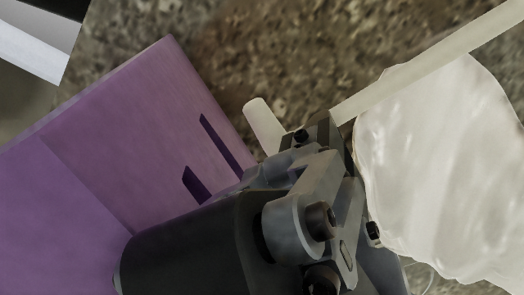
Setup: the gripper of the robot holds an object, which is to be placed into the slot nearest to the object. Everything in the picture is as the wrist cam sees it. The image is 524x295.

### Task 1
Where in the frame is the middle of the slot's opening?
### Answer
[232, 162]
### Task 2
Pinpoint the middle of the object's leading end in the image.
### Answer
[268, 157]
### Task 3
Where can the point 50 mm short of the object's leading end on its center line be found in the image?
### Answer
[361, 102]
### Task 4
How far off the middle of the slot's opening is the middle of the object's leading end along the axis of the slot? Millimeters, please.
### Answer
17 mm
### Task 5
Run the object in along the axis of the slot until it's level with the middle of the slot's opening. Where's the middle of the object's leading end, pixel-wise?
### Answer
[238, 173]
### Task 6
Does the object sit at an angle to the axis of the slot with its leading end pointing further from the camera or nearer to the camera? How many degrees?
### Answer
Nearer, 4°
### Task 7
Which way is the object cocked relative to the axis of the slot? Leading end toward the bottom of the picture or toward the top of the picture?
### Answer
Down
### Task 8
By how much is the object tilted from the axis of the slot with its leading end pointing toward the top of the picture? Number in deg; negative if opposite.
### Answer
-2
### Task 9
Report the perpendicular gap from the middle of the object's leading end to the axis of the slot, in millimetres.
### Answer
6 mm
